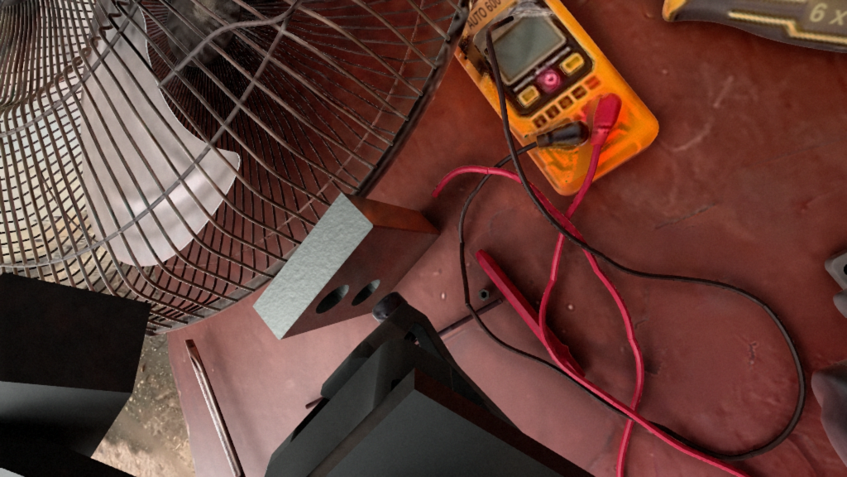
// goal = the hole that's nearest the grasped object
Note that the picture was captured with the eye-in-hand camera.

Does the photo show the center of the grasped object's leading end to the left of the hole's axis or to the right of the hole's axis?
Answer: right
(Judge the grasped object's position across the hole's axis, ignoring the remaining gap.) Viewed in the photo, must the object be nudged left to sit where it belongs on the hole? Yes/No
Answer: Yes
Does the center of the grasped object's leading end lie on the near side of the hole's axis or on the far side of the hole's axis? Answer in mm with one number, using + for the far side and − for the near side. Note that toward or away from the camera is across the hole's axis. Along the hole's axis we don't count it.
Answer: -9.1
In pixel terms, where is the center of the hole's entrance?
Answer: (366, 292)
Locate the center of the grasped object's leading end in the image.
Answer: (383, 301)
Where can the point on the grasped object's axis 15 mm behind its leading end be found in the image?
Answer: (403, 324)
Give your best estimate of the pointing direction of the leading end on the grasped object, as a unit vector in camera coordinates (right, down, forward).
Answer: [-0.68, -0.68, 0.28]
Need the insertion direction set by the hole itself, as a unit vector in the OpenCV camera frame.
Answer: [-0.68, -0.68, 0.28]
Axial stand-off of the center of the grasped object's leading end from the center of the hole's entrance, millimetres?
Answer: 11.8 mm
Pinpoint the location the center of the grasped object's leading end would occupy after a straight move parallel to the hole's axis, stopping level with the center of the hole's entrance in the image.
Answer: (367, 284)
